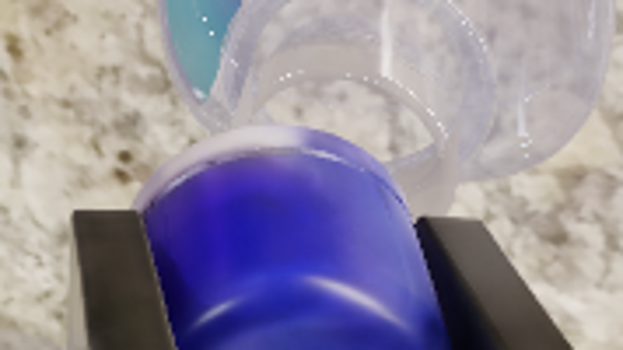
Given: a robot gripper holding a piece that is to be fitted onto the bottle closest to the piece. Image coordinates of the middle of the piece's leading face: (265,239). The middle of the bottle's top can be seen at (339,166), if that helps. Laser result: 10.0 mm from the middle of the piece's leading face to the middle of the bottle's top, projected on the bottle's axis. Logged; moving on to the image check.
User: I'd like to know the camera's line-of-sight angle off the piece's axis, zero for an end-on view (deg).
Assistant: 42 degrees
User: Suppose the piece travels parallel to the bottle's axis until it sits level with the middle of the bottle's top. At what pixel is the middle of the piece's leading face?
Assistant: (277,189)
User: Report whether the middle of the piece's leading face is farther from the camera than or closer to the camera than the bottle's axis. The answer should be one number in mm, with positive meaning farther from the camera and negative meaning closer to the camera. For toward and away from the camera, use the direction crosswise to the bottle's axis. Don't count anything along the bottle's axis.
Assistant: 4.9
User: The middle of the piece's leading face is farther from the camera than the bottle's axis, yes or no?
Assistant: yes
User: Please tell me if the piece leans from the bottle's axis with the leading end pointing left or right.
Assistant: left
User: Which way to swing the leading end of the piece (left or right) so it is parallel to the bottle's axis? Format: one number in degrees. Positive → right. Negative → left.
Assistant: 17
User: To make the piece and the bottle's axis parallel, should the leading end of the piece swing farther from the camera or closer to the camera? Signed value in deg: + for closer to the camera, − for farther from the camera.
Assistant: -4
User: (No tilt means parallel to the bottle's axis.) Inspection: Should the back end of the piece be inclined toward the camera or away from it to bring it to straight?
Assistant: The back end should be inclined 4° toward the camera.
